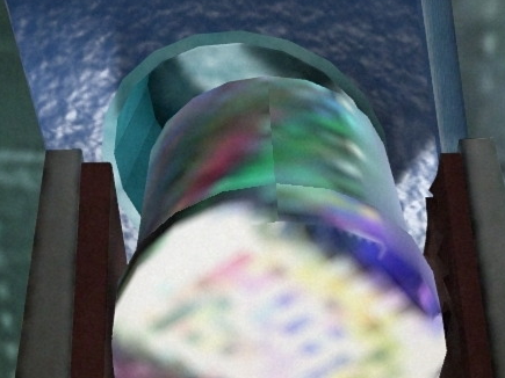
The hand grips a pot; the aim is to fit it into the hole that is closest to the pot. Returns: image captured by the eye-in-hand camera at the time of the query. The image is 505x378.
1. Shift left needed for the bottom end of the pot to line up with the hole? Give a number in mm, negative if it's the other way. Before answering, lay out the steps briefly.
Leading end at [268, 178], hole at [244, 162]
Gap along the axis ≈ 3.8 mm
Pushed straight in, it lands at [273, 162]
Its miss has a component of 27.3 px right
Scale that way ≈ 8.44 px/mm
Offset = 27.3 / 8.44 = 3.2 mm
=> +3.2
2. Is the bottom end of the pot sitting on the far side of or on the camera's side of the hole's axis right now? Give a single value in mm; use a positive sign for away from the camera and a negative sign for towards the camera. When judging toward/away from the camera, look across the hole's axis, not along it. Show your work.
Leading end at [268, 178], hole at [244, 162]
Gap along the axis ≈ 3.8 mm
Pushed straight in, it lands at [273, 162]
Its miss has a component of 8.9 px towards the camera
Scale that way ≈ 7.11 px/mm
Offset = 8.9 / 7.11 = 1.3 mm
=> -1.3
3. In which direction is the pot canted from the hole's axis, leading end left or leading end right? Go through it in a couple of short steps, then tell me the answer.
Leading end at [268, 178]
30 mm back along its center line: [278, 356]
If it were straight, that would be at [219, 341]
The difference has a component of 61.4 px right
At about 10.24 px/mm, that's 61.4 / 10.24 = 6.0 mm
Its back end leans asin(6.0 / 30) = 12° that way, so its leading end points left
=> Left
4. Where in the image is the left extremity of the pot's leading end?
[148, 155]
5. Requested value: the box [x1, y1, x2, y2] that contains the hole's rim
[113, 42, 377, 272]
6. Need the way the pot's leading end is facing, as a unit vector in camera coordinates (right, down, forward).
[-0.05, -0.51, 0.86]
